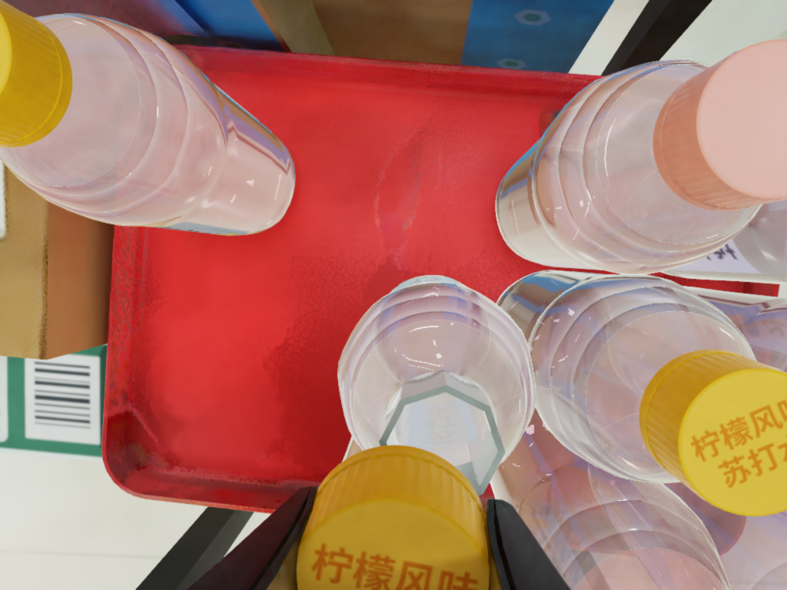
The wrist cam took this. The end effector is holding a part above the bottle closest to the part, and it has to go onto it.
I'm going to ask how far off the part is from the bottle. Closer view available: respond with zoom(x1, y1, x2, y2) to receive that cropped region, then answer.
zoom(240, 230, 600, 590)
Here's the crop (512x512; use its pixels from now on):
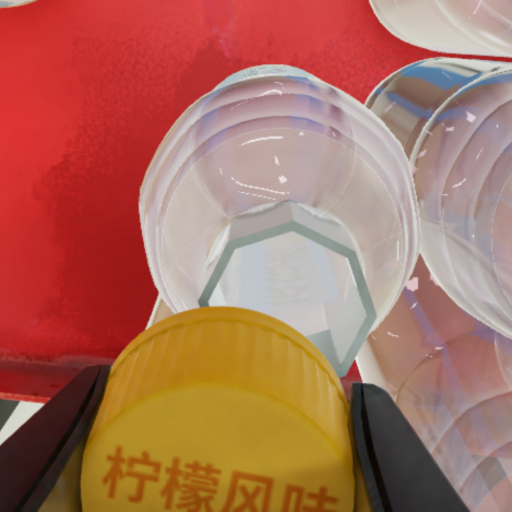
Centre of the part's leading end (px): [222, 428]
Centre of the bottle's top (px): [287, 309]
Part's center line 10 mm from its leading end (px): [218, 475]
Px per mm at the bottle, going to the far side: 6.8
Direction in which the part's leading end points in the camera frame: [0.06, -0.10, 0.99]
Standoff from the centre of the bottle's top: 18.4 mm
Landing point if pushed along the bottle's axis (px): [229, 367]
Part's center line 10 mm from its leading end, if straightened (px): [218, 472]
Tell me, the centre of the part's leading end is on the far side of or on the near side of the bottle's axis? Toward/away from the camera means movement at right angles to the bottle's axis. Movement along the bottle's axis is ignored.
Far side
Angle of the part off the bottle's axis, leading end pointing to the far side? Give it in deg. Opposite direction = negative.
-2
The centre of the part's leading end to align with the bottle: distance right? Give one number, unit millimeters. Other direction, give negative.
8.4
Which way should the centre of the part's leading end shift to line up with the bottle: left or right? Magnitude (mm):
Right, 8.4 mm
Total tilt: 2°
